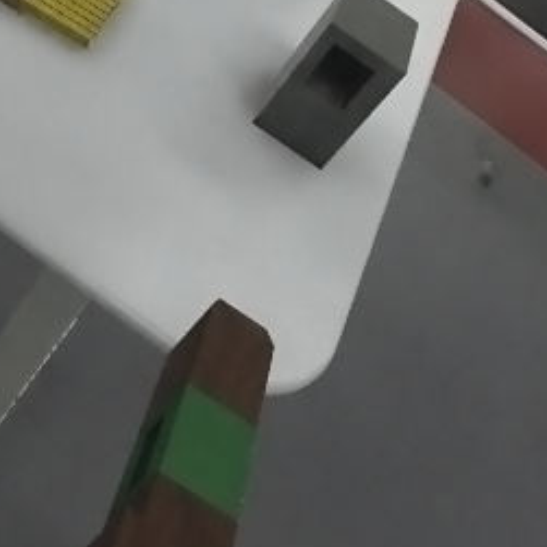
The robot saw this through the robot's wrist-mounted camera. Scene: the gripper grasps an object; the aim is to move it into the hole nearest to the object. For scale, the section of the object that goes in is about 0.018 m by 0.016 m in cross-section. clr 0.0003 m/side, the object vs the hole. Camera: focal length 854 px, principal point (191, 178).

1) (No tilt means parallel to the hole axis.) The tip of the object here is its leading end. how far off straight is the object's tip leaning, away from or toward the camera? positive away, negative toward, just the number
+7°
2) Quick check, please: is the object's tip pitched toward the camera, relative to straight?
No
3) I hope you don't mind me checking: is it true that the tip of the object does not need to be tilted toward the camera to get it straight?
No
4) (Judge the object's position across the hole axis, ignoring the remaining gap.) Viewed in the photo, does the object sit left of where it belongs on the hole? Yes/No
Yes
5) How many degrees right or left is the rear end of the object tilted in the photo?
4° right.
